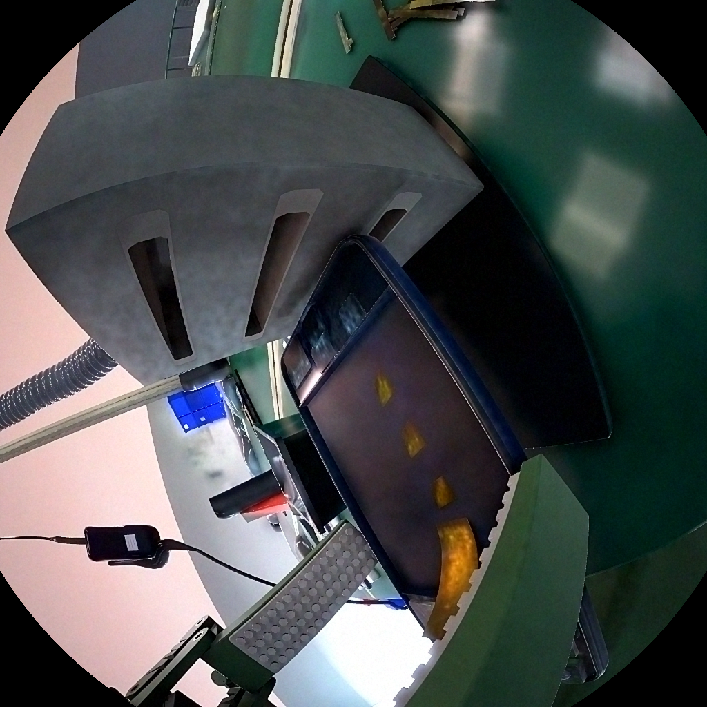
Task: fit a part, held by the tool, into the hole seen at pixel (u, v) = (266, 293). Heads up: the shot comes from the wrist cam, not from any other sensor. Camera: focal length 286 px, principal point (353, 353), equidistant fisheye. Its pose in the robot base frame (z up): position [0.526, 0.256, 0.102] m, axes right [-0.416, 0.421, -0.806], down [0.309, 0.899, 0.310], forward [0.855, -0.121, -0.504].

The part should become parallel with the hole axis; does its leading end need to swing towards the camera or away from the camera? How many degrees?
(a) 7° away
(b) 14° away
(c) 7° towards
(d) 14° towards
d
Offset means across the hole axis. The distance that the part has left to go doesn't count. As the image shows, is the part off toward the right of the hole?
Yes
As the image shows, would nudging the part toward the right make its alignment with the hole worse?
Yes
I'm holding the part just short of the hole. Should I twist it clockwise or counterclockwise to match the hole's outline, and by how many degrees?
Counterclockwise, 10 degrees.
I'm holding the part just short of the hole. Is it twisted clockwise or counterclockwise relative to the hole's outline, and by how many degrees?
Clockwise, 10 degrees.
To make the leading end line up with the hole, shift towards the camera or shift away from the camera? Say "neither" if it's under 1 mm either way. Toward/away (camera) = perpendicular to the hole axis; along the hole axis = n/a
Towards
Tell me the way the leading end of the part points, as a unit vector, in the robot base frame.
[0.24, -0.97, -0.05]
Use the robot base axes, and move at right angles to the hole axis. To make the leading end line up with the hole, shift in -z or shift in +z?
+z
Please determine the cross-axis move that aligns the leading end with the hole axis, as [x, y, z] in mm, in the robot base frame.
[-4.0, 0.0, 15.2]
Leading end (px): (310, 307)
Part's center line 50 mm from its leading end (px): (378, 431)
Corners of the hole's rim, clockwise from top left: (277, 214), (311, 211), (262, 332), (244, 337)
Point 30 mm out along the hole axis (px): (299, 374)
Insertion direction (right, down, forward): [-0.42, -0.90, 0.12]
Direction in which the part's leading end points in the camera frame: [-0.46, -0.82, 0.35]
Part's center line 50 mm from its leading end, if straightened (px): (369, 434)
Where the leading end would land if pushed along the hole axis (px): (302, 289)
